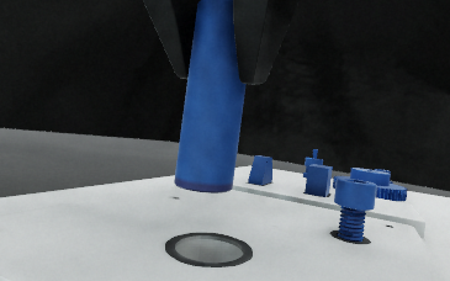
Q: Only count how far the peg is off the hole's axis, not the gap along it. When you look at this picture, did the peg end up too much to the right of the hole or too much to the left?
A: left
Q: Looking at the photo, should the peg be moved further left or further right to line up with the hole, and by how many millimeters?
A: Further right, 4 mm
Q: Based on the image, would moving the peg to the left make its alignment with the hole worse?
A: Yes
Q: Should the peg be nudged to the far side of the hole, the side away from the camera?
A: No
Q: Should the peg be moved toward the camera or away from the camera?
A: toward the camera
